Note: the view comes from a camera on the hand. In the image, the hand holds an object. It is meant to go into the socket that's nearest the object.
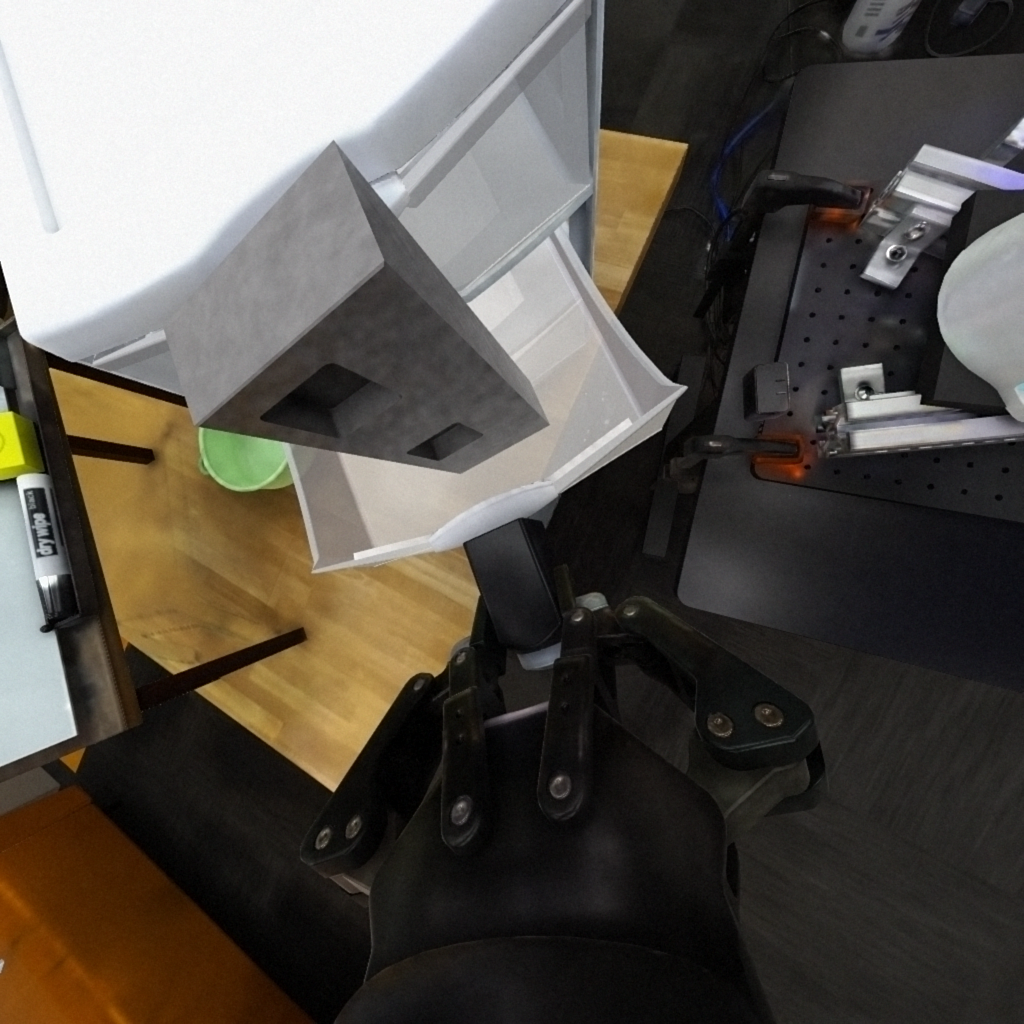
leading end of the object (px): (504, 531)
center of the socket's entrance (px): (446, 443)
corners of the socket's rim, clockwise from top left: (404, 453), (456, 421), (484, 434), (439, 461)
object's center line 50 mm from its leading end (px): (537, 623)
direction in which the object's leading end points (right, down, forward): [-0.34, -0.92, 0.21]
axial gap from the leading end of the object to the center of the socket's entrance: 62.4 mm
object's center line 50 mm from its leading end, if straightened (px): (541, 619)
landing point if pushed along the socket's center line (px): (460, 428)

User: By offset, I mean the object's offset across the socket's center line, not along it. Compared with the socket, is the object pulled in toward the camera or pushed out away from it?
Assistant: Pulled in

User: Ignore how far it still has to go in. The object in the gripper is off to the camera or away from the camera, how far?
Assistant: To the camera, 13.1 mm.

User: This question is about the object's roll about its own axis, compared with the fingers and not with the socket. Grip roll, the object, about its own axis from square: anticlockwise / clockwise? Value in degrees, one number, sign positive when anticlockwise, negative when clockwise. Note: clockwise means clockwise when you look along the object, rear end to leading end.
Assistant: 8

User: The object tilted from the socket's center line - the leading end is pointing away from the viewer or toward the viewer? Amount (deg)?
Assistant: away, 5°

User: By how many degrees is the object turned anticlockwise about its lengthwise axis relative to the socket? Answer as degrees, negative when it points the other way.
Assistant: 0

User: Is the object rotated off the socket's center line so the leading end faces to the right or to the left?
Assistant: right

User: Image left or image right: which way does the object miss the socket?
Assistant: Image right

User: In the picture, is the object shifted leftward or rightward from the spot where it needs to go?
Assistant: It's shifted rightward.
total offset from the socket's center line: 16.9 mm
